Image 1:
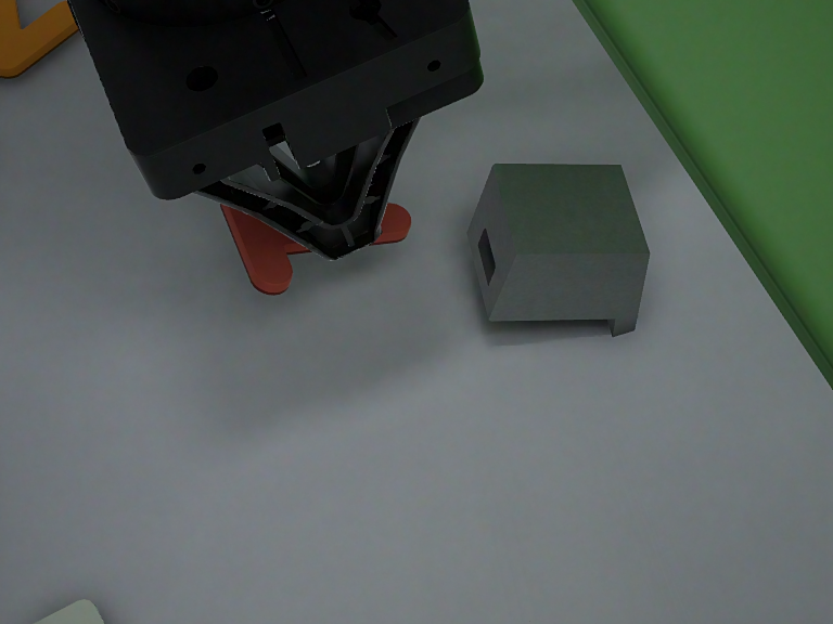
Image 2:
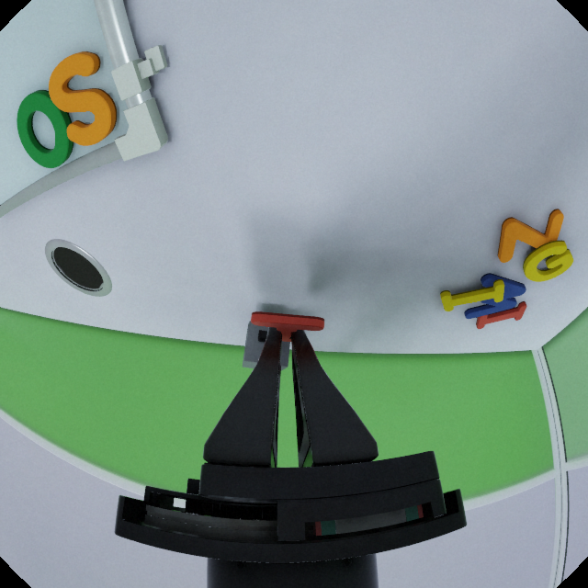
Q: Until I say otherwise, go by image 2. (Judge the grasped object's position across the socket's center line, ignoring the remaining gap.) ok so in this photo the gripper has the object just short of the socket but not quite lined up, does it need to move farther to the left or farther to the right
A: farther to the left
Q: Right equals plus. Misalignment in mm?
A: 8 mm
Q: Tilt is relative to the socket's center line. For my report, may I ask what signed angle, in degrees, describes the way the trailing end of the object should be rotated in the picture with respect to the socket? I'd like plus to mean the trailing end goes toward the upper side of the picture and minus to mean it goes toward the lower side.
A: +2°
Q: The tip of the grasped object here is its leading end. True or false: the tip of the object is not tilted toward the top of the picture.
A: False
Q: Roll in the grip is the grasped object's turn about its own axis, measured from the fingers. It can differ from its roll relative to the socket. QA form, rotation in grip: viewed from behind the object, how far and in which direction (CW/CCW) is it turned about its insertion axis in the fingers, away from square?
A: 5° CW
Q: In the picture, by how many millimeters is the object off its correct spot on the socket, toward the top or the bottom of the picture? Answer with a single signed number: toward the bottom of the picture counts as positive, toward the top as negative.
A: +4 mm
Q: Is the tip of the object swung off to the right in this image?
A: Yes.
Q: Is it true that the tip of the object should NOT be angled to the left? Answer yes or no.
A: no
